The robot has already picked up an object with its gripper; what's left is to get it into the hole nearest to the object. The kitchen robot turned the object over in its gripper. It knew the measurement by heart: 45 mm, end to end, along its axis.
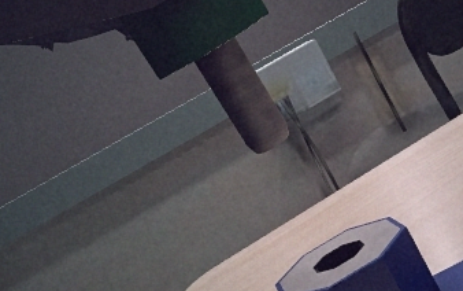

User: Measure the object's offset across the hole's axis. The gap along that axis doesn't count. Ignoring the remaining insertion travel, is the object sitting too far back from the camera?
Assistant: Yes.

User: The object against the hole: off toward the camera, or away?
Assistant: away

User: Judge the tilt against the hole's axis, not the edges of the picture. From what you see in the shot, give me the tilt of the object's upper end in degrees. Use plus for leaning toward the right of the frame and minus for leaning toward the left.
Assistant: -2.3°

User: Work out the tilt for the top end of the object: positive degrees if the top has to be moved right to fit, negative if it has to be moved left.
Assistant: +2.3°

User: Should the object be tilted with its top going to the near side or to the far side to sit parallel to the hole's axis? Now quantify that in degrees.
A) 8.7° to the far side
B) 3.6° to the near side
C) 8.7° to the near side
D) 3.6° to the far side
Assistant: D

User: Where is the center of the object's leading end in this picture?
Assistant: (272, 144)

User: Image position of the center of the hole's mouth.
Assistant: (338, 256)

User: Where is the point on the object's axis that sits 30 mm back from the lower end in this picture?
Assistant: (208, 38)

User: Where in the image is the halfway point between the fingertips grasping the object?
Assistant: (201, 18)

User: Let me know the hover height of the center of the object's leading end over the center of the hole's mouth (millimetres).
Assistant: 33 mm

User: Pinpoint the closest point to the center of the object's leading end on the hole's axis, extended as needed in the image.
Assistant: (275, 144)

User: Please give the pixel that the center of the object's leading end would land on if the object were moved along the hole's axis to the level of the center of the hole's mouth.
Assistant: (334, 254)

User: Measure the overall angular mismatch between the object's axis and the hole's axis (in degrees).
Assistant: 4.3°

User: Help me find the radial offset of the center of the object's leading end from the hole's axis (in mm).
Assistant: 3 mm
